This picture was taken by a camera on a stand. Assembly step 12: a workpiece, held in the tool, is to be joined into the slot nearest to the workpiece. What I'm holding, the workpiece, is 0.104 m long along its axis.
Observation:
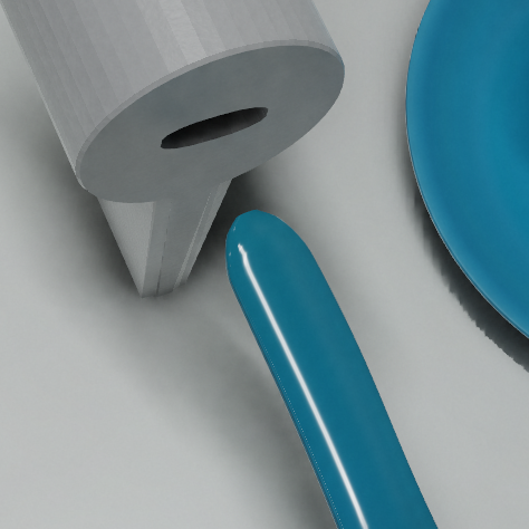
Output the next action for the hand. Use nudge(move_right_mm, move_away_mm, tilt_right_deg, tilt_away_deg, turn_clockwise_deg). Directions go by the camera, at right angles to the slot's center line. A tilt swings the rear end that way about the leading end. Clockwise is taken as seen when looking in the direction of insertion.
nudge(1.0, -5.3, 1, -8, 0)
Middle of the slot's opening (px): (214, 128)
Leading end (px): (246, 214)
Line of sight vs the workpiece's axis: 77 degrees
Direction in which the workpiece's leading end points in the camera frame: [-0.42, -0.90, 0.14]
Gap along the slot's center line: 10.5 mm
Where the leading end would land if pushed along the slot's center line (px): (214, 146)
